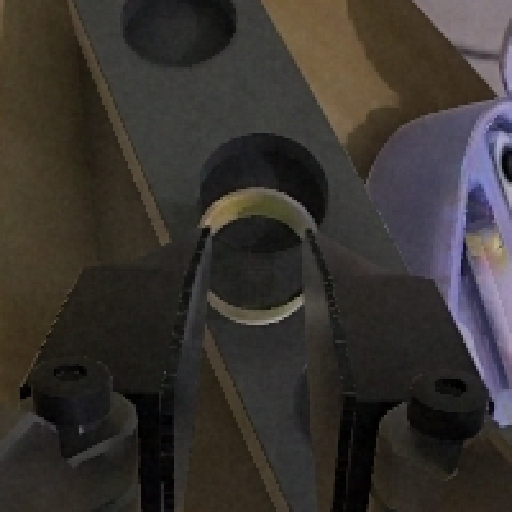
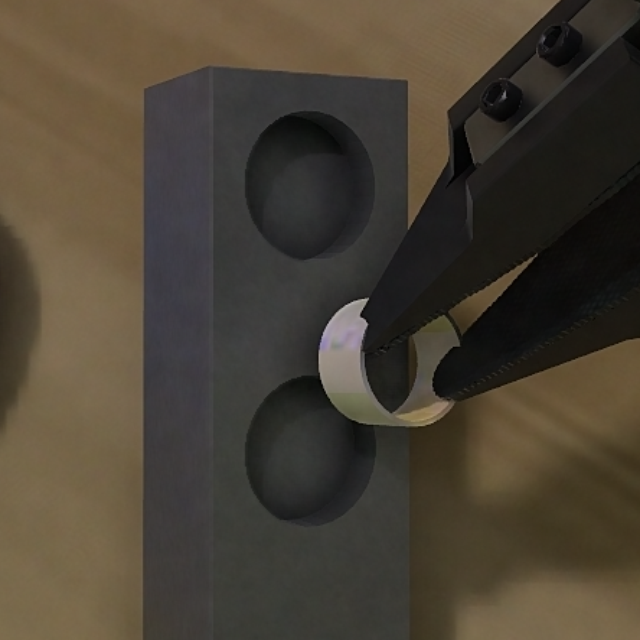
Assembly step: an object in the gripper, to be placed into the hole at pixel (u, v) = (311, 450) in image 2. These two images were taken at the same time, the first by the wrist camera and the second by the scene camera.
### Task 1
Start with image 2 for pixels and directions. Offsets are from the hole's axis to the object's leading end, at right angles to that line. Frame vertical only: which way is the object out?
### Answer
Toward the top
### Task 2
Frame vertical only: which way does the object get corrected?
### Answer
Toward the bottom
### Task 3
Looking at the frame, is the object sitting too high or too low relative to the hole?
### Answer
Too high
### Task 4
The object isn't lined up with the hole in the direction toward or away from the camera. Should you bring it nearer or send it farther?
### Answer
Nearer
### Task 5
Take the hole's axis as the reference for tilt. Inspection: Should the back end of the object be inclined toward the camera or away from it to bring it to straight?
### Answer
The back end should be inclined 2° toward the camera.
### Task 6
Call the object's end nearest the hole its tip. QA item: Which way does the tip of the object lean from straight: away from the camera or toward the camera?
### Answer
The tip leans 2° toward the camera.
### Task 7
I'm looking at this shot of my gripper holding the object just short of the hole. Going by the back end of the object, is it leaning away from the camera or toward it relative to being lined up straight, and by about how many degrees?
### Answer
Away from the camera, 2°
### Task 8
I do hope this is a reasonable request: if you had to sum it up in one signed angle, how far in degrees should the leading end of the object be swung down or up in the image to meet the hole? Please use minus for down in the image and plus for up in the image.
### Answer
+4°
